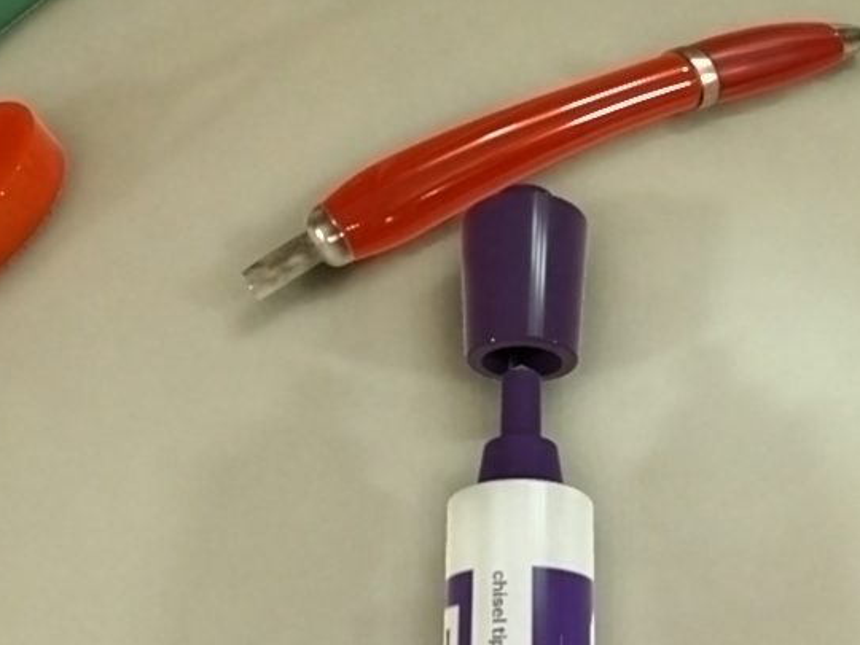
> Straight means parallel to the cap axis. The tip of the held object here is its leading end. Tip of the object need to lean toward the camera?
Yes

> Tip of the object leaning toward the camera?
No

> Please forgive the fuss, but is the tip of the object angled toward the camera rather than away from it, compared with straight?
No

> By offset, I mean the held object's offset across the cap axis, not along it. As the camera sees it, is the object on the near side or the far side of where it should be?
the near side

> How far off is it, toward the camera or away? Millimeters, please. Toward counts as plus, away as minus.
+8 mm

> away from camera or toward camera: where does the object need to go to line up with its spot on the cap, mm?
away from camera, 8 mm
